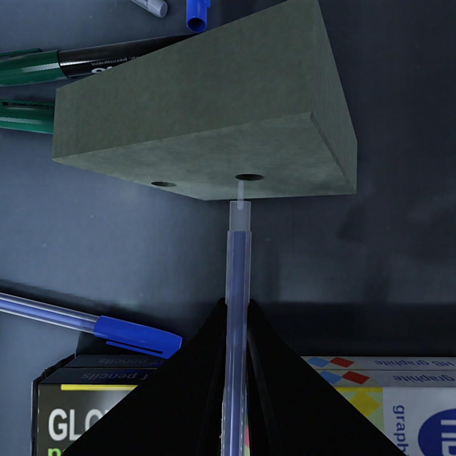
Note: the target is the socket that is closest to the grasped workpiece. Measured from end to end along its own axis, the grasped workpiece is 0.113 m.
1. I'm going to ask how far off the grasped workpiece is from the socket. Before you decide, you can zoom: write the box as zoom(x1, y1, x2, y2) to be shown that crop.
zoom(190, 150, 320, 280)
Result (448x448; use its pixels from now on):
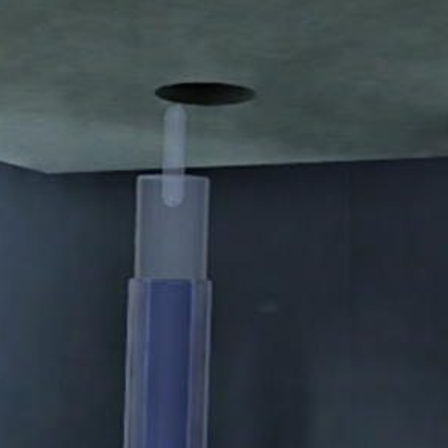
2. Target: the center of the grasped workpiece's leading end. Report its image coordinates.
[175, 104]
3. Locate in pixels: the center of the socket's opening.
[205, 94]
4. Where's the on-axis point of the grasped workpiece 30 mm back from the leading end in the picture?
[167, 389]
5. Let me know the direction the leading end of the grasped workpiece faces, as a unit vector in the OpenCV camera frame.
[0.03, -1.00, -0.01]
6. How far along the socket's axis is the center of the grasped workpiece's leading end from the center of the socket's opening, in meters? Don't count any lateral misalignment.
0.0002 m
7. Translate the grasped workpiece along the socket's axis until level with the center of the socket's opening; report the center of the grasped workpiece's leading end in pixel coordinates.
[175, 103]
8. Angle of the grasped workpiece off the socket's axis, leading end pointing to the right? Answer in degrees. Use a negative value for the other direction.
0
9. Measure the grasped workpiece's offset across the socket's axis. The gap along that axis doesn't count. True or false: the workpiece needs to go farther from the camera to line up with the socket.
False
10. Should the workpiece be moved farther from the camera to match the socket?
No
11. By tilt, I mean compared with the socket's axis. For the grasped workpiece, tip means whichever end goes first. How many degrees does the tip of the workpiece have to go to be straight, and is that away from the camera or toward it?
3°, away from the camera
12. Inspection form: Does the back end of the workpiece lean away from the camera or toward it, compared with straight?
The back end leans 3° away from the camera.
